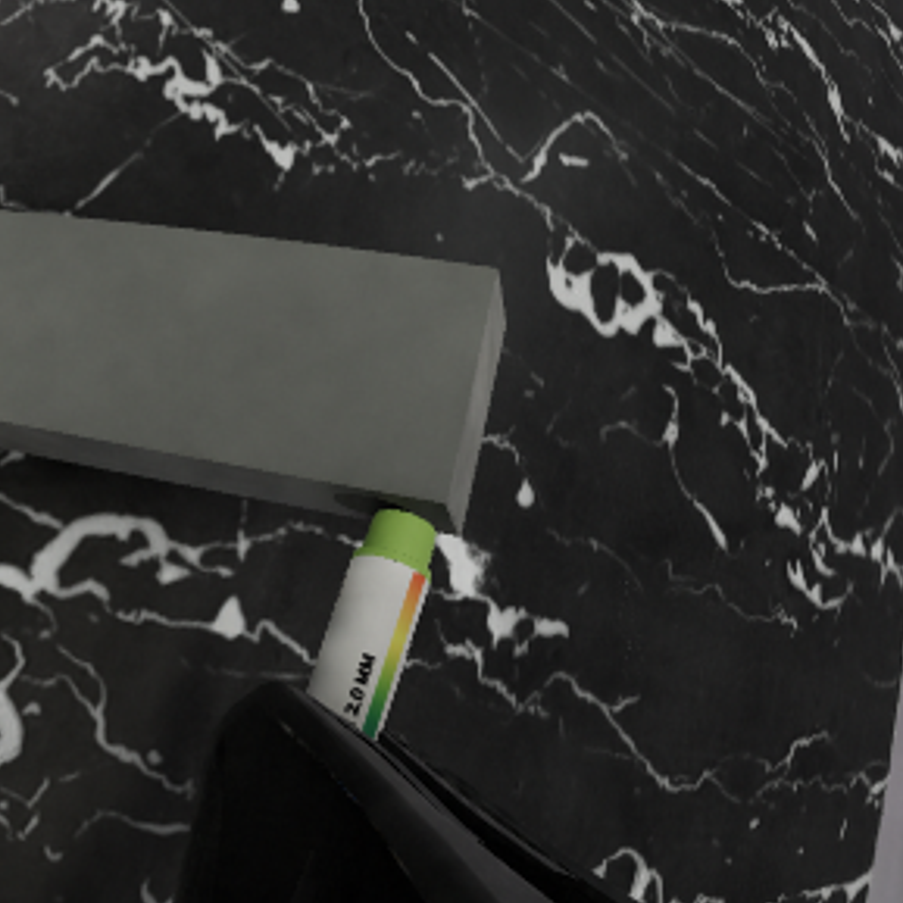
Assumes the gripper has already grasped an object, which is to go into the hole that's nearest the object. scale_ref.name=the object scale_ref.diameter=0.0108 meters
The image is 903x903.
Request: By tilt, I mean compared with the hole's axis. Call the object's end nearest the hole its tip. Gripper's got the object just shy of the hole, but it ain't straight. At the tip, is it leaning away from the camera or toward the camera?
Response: Away
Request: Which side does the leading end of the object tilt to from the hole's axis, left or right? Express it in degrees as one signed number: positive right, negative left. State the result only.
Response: 5
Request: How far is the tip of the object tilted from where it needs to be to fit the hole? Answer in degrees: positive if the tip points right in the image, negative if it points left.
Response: +5°
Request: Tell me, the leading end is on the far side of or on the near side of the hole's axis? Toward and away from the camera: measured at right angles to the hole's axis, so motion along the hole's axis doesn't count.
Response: near side
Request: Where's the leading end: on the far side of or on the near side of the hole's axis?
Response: near side
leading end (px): [406, 523]
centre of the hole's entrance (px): [371, 506]
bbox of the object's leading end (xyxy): [375, 507, 437, 538]
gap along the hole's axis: 3.2 mm
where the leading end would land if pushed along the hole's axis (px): [411, 501]
